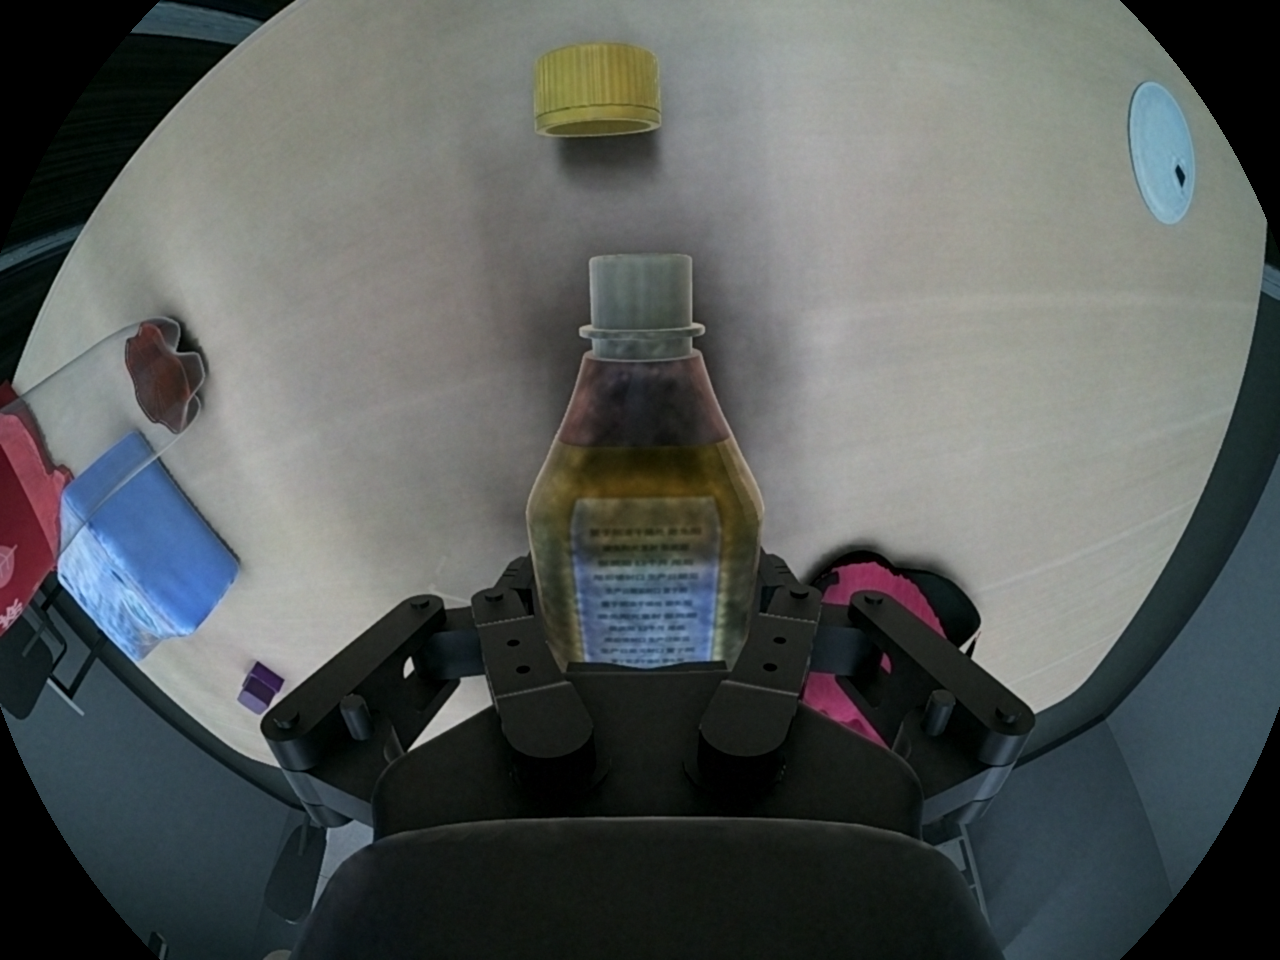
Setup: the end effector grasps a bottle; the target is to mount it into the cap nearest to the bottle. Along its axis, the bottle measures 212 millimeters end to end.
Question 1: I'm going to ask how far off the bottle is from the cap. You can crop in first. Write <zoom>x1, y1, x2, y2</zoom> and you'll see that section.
<zoom>230, 0, 850, 620</zoom>
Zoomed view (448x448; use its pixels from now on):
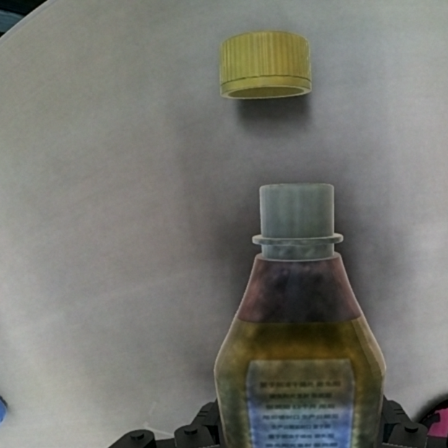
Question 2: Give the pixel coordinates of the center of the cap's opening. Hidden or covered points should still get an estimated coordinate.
[266, 92]
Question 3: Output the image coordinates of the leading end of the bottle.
[296, 185]
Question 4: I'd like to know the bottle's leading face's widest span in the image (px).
74 px
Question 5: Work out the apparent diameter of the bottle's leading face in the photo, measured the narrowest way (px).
4 px
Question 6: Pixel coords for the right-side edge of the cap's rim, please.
[304, 91]
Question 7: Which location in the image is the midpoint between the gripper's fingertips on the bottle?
[301, 413]
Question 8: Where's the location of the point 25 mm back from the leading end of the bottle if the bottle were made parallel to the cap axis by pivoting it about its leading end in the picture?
[298, 251]
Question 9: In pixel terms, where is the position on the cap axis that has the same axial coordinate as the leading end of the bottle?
[270, 185]
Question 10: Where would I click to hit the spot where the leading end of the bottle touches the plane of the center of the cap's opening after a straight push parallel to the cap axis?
[293, 90]
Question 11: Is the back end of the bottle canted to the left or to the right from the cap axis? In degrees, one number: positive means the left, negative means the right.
1
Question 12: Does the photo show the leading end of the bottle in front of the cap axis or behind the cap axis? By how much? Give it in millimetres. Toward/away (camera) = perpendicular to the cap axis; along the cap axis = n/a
Can't tell exactly from this view: probably between 5.0 mm in front and 5.0 mm behind. I'd look again from closer, or from another side.
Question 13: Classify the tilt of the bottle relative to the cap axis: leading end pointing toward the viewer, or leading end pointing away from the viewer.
Away
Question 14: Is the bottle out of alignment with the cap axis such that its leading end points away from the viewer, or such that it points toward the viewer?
Away
